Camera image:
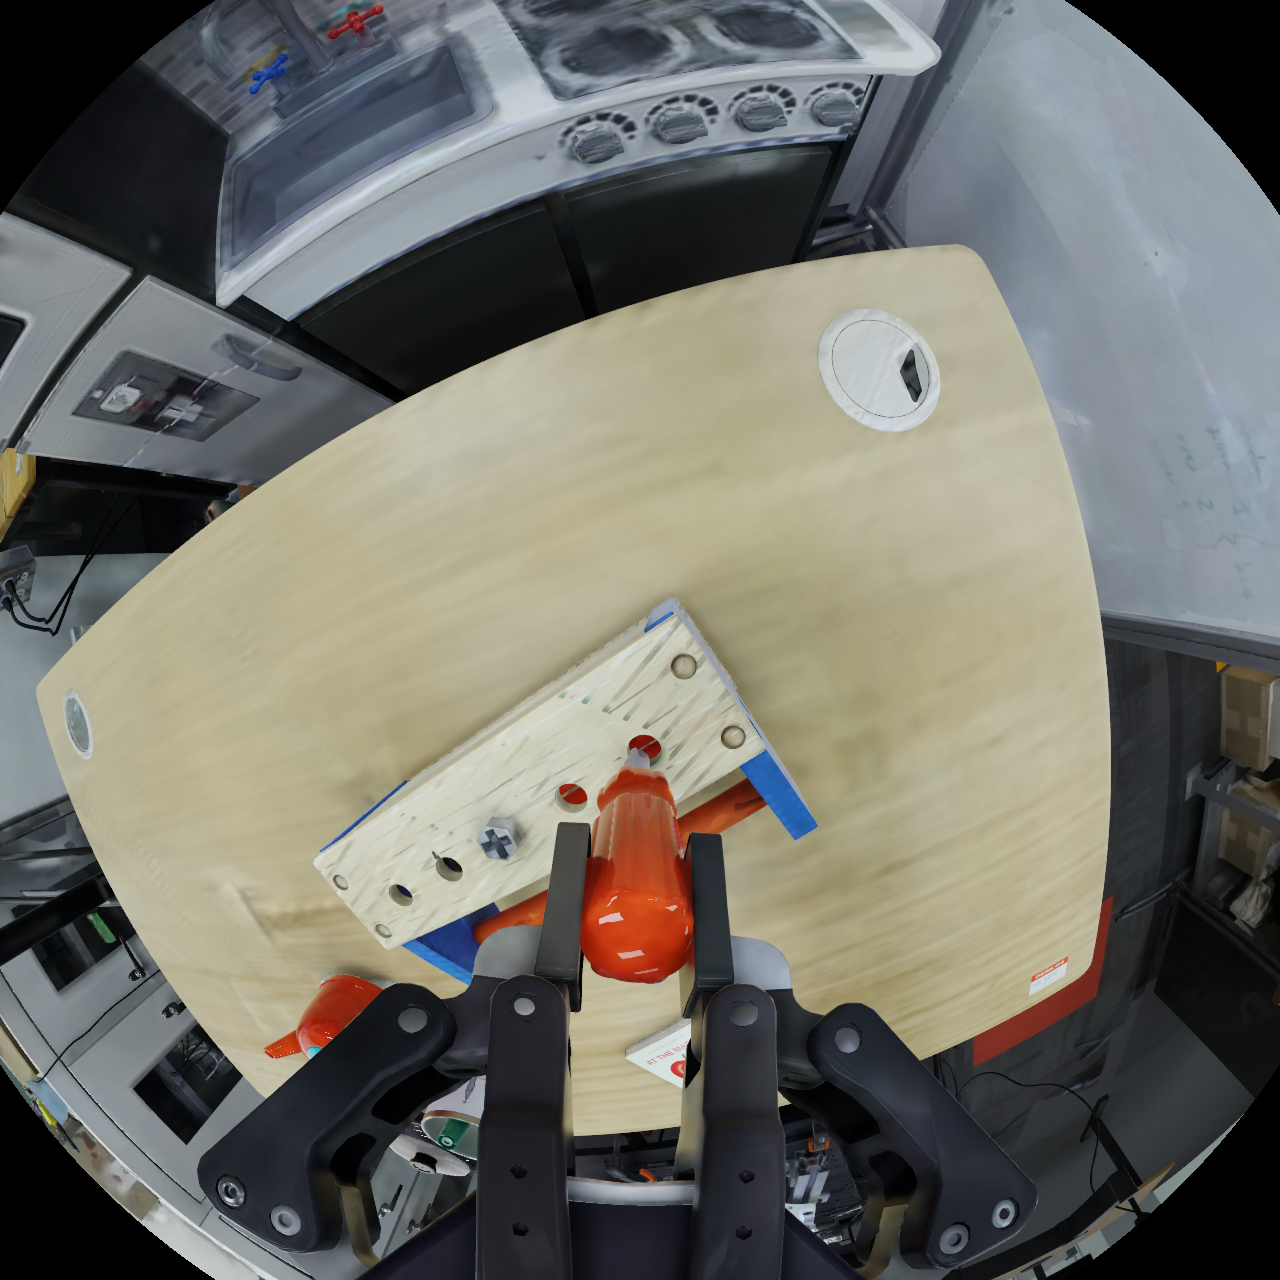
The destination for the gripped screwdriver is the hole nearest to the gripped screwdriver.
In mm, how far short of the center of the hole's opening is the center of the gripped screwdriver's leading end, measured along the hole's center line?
2 mm
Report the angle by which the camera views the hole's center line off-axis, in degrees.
20
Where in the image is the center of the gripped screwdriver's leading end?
[636, 752]
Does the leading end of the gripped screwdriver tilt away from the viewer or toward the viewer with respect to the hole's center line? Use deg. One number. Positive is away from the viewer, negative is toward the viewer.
5
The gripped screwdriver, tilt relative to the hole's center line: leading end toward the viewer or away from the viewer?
away
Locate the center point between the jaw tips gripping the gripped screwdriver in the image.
[637, 854]
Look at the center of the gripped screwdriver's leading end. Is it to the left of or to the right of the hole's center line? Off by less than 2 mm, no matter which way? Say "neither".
left
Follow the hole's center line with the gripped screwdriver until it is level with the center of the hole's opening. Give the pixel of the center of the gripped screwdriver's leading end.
[636, 751]
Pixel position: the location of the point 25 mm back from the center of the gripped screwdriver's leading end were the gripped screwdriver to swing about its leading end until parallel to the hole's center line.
[632, 775]
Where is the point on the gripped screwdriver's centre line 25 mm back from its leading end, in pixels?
[637, 771]
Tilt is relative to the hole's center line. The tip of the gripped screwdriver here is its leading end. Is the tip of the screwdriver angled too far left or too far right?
Too far left
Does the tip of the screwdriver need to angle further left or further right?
Further right
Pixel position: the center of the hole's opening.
[644, 751]
